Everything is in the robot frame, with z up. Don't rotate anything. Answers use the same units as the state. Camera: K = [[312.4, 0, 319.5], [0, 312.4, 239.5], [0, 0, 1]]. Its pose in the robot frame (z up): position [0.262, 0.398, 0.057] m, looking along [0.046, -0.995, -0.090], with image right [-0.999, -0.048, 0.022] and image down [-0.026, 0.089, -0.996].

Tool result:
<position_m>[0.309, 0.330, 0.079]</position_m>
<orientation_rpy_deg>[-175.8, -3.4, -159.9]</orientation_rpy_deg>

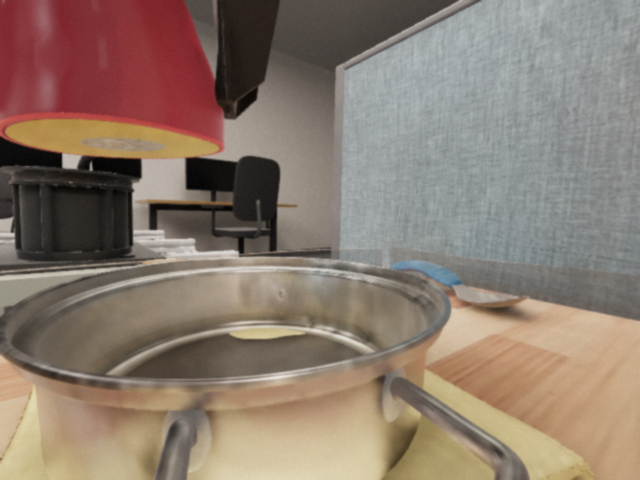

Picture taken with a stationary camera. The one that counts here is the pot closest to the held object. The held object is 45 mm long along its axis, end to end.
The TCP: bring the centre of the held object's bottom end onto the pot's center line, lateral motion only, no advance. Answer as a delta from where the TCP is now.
[-0.025, -0.016, 0.000]

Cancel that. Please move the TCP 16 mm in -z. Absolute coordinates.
[0.309, 0.330, 0.063]
